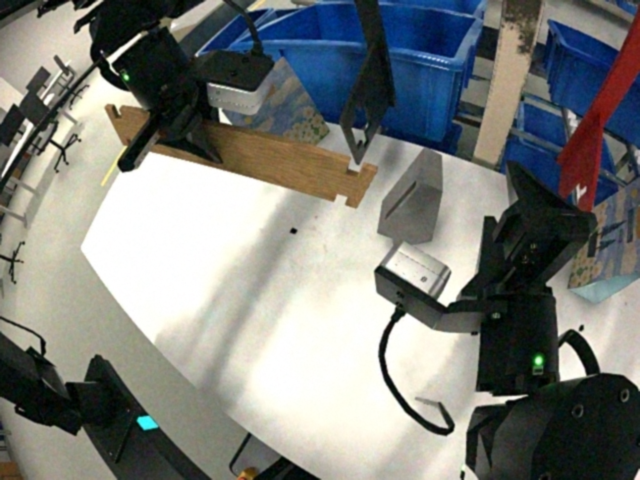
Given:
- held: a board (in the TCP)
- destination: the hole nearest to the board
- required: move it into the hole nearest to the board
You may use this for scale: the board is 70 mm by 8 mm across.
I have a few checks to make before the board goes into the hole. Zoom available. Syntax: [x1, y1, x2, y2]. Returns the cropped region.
[170, 20, 450, 300]
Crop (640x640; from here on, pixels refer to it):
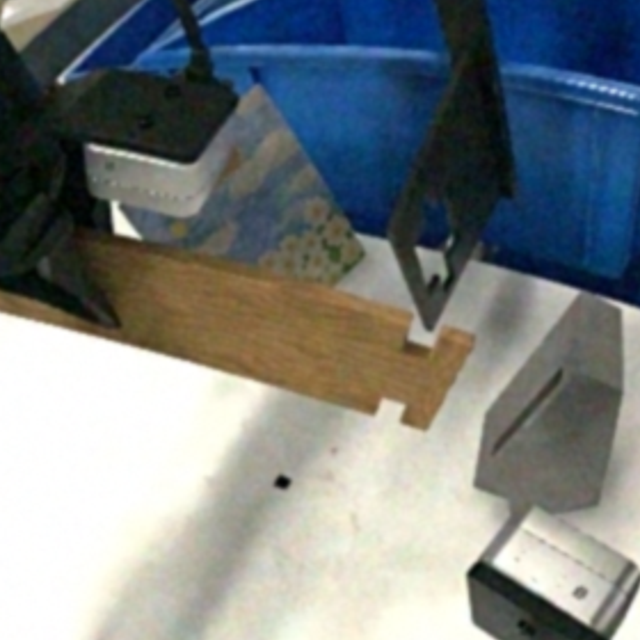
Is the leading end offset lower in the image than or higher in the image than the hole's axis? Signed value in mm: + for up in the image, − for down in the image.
0
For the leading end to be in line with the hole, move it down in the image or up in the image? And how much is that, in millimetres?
0 mm
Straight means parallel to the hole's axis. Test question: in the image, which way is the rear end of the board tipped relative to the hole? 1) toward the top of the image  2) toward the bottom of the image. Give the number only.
2
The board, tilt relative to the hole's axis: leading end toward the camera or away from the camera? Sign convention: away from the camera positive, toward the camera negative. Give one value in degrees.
-2.6
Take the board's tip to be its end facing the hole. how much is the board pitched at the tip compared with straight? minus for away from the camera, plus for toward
+2.6°
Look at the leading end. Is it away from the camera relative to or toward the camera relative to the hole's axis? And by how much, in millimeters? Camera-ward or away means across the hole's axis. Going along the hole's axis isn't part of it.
Unclear from this view: probably between 6 mm toward and 8 mm away. I'd look again from closer, or from another side.
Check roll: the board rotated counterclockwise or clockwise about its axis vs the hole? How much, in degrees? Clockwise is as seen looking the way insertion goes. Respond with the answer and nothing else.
Clockwise, 1.0 deg
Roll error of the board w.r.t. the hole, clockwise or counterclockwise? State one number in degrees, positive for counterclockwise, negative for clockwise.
-1.0
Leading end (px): (449, 387)
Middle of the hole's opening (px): (524, 415)
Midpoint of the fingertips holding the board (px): (115, 320)
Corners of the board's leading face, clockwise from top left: (476, 332), (474, 347), (426, 433), (429, 420)
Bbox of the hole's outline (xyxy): [491, 367, 562, 455]
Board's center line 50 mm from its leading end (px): (340, 353)
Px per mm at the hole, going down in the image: 2.2
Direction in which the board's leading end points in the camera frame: [0.96, 0.29, 0.04]
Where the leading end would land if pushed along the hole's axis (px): (525, 416)
